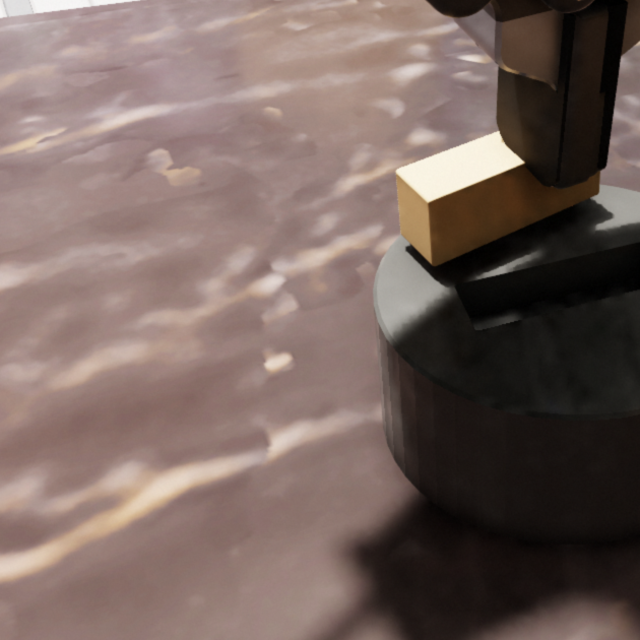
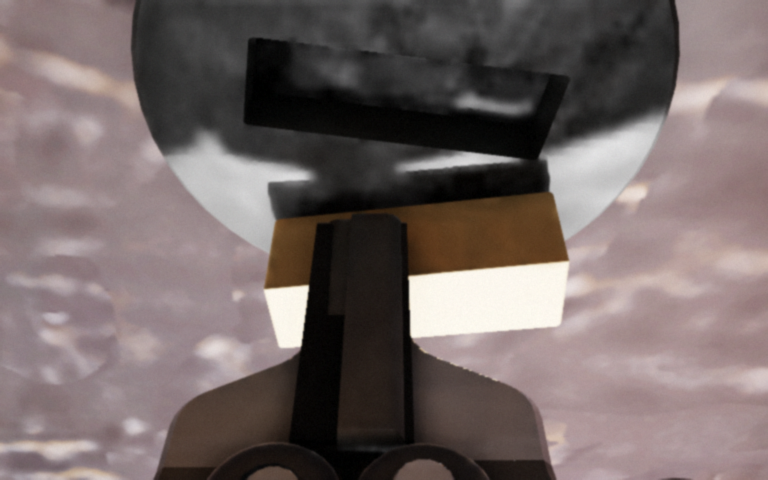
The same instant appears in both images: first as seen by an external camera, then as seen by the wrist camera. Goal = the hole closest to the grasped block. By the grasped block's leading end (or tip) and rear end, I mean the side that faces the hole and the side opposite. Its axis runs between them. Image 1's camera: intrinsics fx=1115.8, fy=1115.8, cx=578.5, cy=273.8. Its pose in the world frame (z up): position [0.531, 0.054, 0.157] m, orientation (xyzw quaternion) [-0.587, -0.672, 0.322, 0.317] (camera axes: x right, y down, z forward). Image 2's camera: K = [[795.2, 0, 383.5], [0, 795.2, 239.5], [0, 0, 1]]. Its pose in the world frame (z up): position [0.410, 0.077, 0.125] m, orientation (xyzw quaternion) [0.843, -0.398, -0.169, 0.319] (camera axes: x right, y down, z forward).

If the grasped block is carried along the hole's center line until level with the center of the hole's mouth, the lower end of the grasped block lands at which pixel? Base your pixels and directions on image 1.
(502, 227)
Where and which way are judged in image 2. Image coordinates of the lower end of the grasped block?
(414, 236)
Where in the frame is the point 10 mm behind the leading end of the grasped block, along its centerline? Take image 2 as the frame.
(415, 283)
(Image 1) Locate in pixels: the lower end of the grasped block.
(503, 214)
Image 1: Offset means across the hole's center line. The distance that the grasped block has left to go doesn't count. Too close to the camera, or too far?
Too far.
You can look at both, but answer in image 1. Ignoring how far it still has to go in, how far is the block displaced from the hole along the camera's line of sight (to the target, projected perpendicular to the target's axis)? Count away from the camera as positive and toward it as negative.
+17.6 mm
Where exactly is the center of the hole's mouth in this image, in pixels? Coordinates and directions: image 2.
(402, 101)
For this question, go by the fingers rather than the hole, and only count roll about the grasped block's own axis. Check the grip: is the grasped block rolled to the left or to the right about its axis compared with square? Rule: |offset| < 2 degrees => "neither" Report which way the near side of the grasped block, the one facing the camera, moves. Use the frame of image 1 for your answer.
Right
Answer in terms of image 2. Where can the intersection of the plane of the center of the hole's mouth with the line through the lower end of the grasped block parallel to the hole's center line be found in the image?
(414, 223)
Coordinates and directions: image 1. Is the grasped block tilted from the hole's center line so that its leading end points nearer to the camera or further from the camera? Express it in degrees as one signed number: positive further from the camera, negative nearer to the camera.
1
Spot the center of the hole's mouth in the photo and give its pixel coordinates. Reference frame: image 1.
(570, 282)
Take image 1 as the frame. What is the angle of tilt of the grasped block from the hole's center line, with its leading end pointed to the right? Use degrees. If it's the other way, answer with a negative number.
1
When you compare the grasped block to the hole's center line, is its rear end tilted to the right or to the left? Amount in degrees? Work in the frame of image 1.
Left, 1 degree
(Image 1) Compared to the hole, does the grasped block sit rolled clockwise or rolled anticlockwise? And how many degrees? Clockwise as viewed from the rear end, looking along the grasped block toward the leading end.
Anticlockwise, 15 degrees
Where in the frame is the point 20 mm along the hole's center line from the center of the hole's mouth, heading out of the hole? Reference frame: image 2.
(399, 193)
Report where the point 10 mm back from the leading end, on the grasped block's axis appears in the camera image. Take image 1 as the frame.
(502, 171)
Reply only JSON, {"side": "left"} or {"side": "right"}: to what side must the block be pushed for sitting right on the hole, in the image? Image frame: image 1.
{"side": "right"}
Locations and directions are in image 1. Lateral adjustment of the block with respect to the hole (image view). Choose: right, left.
Right
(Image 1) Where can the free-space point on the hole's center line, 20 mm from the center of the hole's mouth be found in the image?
(575, 192)
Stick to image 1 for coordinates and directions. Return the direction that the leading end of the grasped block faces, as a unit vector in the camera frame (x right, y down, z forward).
[-0.03, 0.80, 0.60]
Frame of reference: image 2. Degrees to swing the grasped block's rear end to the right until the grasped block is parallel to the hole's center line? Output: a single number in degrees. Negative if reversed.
-1
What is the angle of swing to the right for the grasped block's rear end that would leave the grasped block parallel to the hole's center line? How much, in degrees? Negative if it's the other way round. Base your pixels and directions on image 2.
-1
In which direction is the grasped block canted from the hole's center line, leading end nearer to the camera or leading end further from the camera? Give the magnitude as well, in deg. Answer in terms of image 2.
0 degrees
